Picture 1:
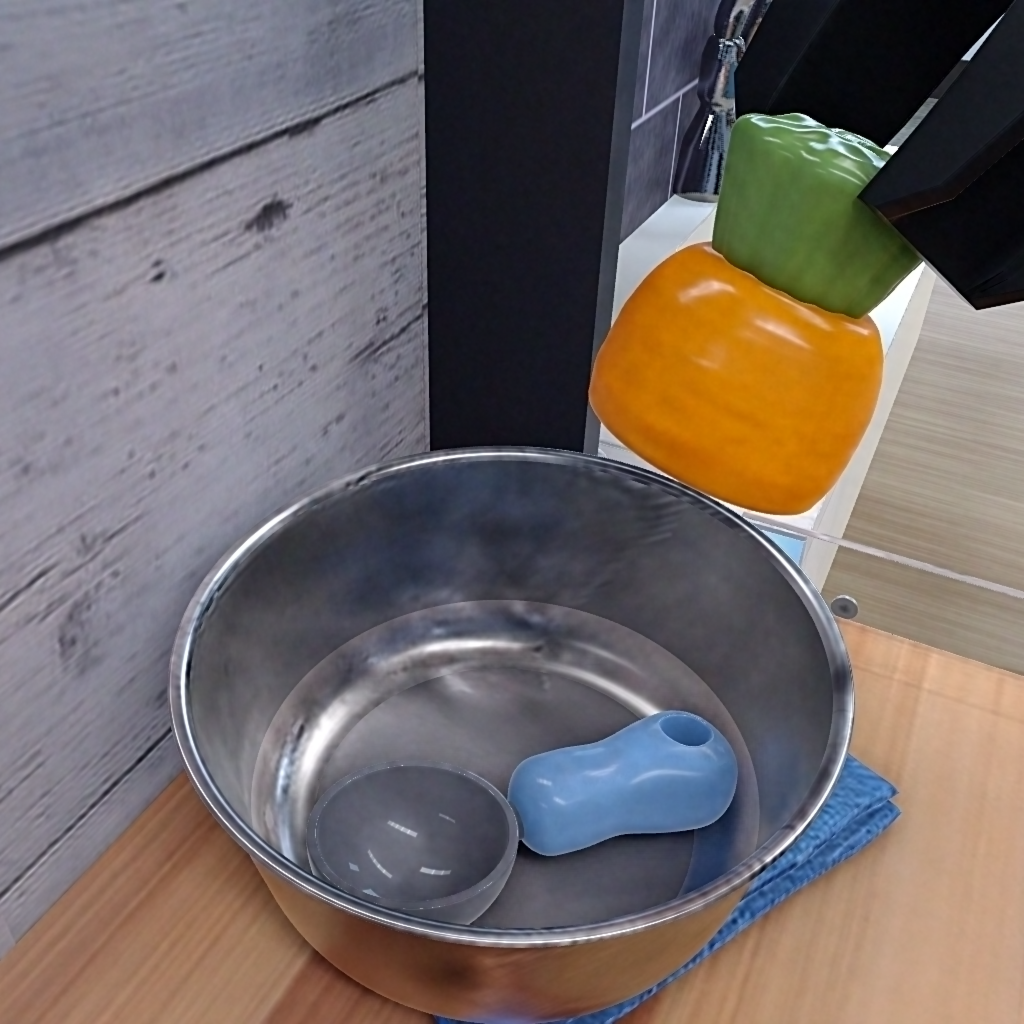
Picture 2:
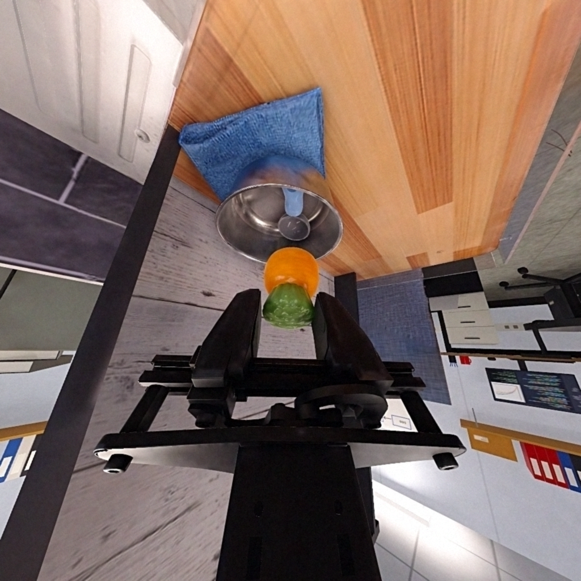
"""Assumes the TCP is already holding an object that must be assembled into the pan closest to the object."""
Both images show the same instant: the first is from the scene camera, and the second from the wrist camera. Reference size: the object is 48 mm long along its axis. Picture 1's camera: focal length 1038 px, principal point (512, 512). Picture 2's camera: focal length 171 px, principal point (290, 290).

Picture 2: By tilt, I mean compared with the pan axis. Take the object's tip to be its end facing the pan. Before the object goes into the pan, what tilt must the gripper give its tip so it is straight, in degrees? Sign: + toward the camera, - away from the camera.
+22°
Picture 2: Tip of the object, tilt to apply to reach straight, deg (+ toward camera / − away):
22°
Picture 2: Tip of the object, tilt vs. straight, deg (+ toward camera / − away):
-22°
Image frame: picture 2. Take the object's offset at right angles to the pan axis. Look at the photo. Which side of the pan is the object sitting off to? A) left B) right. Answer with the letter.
B
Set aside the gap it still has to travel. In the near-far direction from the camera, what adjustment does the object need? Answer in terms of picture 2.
Move it farther from the camera.
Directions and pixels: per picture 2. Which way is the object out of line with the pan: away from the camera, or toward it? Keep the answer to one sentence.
It is out of line toward the camera.
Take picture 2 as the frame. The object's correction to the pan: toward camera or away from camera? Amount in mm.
Away from camera, 23.2 mm.
